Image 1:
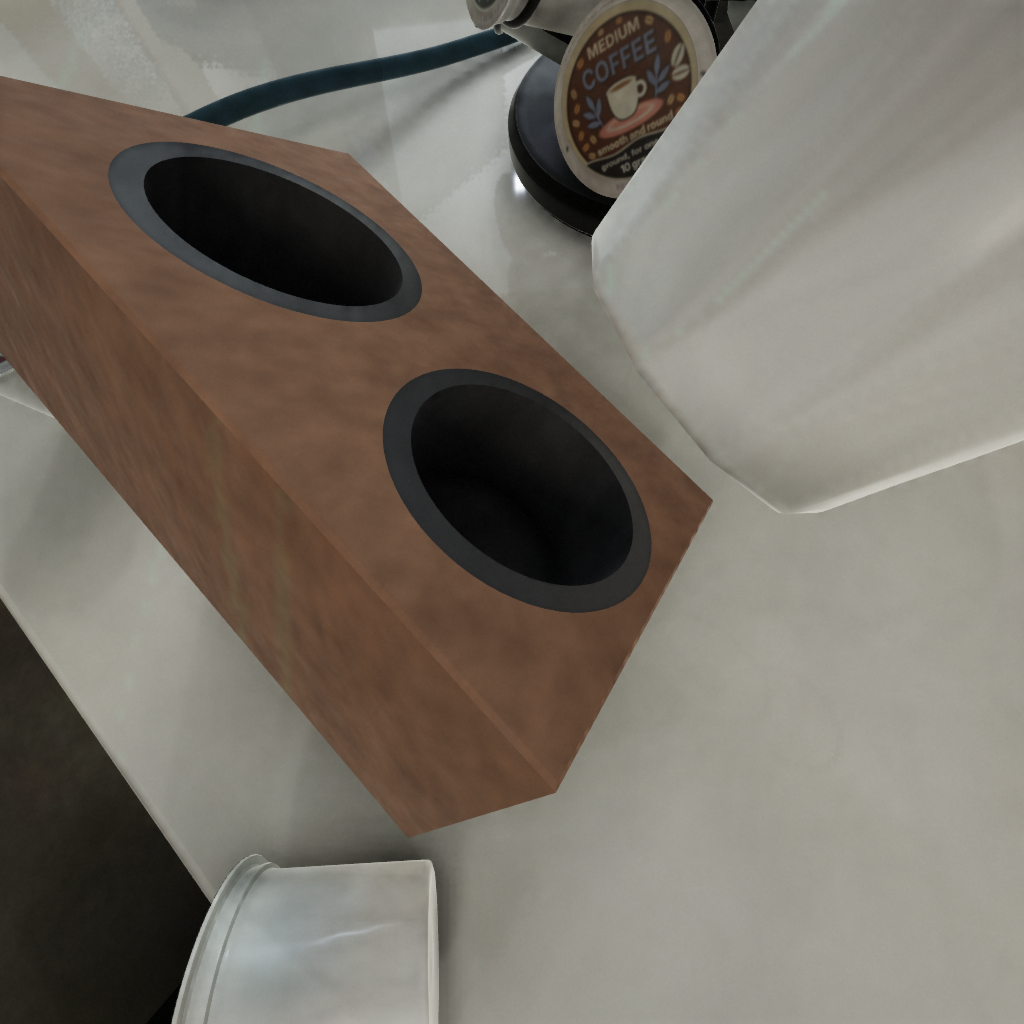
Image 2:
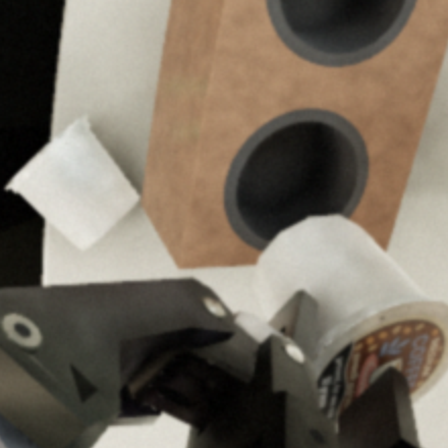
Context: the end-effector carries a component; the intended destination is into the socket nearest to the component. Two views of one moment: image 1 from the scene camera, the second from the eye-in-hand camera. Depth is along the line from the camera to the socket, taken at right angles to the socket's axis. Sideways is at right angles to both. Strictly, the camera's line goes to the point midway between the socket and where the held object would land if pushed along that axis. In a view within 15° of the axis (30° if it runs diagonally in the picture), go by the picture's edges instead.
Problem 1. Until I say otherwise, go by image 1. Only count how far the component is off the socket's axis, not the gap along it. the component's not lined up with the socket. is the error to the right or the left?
to the right
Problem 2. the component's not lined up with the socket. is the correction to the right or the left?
to the left
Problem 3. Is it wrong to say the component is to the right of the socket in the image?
No
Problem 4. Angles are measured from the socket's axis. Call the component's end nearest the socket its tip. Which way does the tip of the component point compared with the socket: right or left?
Left
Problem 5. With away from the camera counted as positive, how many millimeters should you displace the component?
12 mm
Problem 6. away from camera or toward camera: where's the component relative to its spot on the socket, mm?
toward camera, 12 mm
